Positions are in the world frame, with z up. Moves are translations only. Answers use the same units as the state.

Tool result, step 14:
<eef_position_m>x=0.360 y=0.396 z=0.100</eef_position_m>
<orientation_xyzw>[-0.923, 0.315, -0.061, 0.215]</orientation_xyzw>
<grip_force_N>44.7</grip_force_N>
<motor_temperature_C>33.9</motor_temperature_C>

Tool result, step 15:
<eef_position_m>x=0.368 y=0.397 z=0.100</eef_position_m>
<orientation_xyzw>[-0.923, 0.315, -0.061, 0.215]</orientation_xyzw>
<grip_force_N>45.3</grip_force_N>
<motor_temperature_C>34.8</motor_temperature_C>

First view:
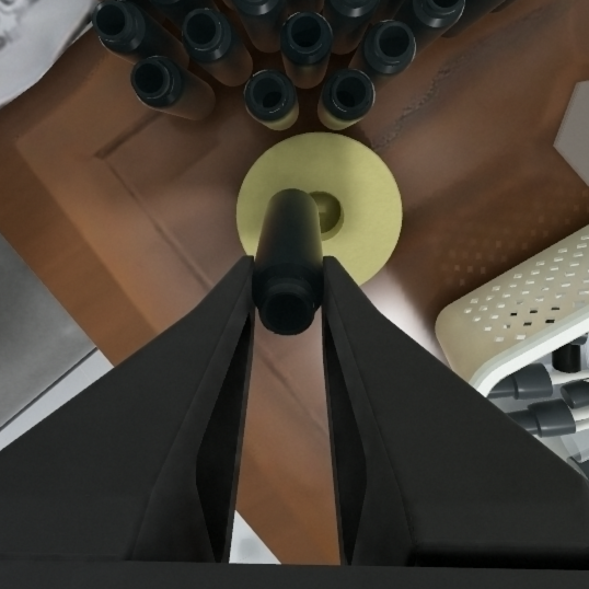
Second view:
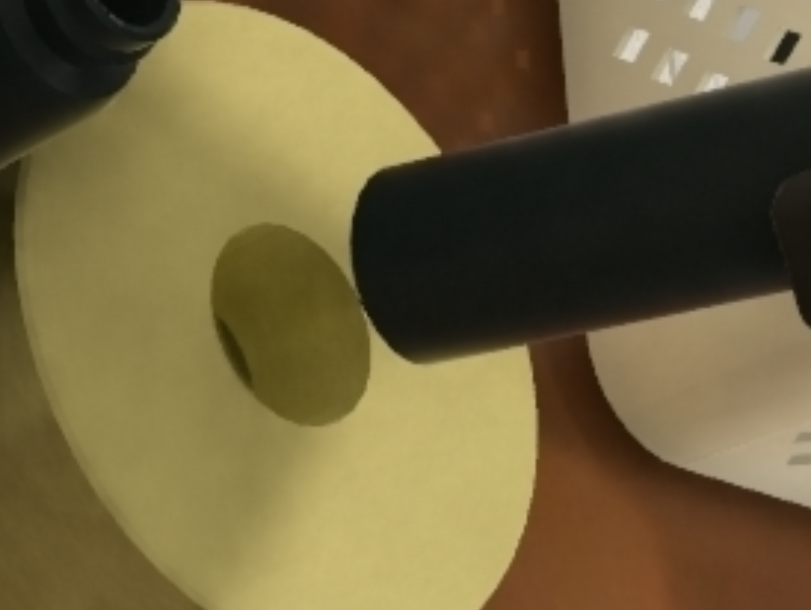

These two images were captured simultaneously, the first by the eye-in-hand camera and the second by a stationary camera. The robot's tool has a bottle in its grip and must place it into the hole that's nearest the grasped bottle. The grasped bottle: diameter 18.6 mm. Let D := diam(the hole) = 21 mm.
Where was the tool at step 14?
x=0.360 y=0.396 z=0.100

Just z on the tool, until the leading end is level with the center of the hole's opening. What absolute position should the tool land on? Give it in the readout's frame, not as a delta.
x=0.368 y=0.397 z=0.074
